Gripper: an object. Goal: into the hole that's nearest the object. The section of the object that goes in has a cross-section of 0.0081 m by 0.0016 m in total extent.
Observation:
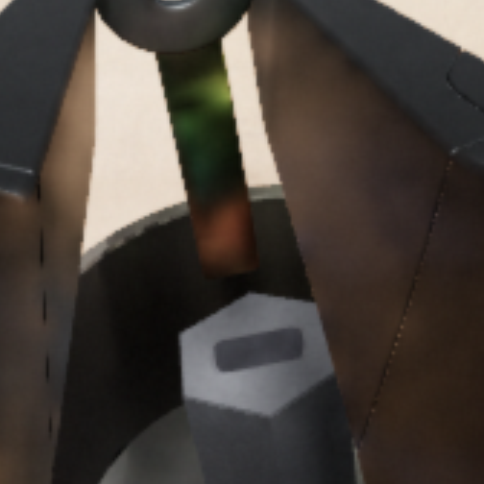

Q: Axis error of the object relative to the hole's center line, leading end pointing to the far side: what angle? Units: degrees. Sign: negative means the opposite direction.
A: 1
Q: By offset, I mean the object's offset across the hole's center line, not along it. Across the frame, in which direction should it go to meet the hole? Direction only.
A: right
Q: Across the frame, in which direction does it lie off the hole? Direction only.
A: left
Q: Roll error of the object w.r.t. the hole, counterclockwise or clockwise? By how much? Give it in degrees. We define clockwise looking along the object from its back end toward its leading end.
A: 4° counterclockwise
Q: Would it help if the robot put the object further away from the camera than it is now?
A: Yes
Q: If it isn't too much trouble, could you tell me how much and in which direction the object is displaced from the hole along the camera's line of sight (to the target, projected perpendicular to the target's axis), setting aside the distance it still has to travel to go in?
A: 2.6 mm toward the camera
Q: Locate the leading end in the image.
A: [232, 274]
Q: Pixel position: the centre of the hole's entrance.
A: [259, 349]
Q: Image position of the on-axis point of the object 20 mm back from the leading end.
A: [210, 159]
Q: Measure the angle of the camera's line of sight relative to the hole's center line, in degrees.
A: 45
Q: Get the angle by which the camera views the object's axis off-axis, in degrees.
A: 49
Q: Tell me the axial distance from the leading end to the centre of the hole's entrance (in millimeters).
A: 18.3
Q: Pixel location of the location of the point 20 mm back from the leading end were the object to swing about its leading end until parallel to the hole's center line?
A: [208, 158]
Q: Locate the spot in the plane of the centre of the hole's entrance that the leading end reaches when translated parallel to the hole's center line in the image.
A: [249, 363]
